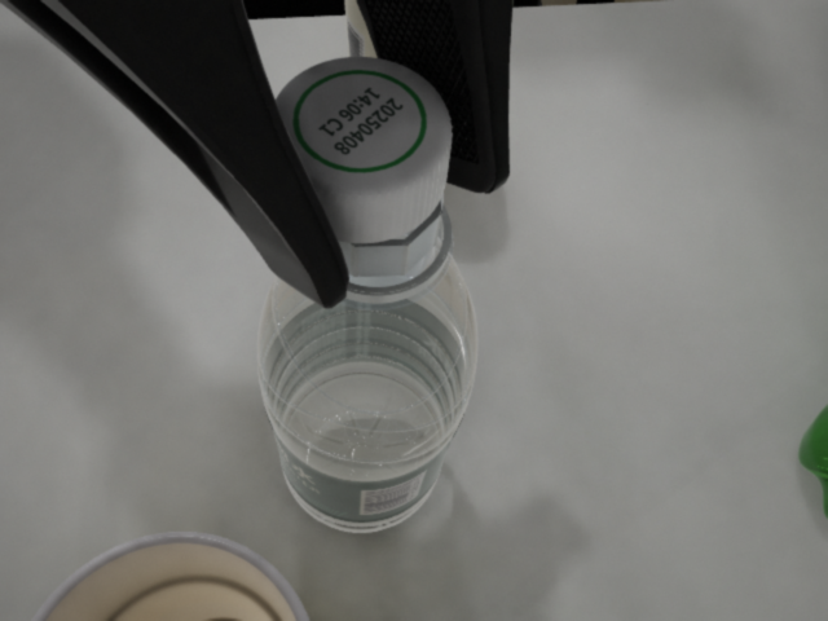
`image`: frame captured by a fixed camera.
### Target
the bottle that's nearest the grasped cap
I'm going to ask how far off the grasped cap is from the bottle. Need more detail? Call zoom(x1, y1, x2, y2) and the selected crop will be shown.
zoom(250, 70, 520, 340)
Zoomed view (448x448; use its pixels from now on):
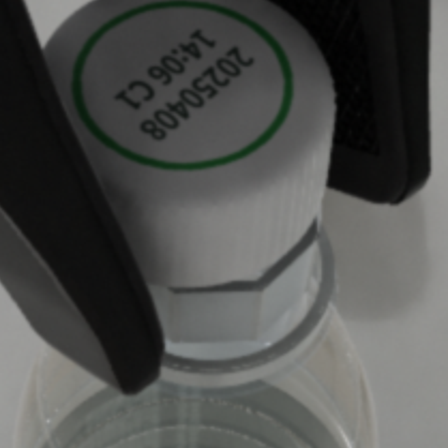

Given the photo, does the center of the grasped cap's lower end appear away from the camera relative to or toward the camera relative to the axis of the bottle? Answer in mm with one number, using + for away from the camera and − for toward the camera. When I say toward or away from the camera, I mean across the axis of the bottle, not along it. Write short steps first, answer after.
Lower end at (184, 171), bottle at (212, 200)
Gap along the axis ≈ 5.9 mm
Pushed straight on, it lands at (183, 203)
Its miss has a component of 4.0 px toward the camera
Scale that way ≈ 7.11 px/mm
Offset = 4.0 / 7.11 = 0.6 mm
Answer: -0.6
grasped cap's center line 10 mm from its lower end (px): (183, 110)
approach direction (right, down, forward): [-0.08, 0.47, 0.88]
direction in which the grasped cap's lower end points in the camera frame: [-0.06, 0.47, 0.88]
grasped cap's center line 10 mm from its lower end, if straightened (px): (185, 110)
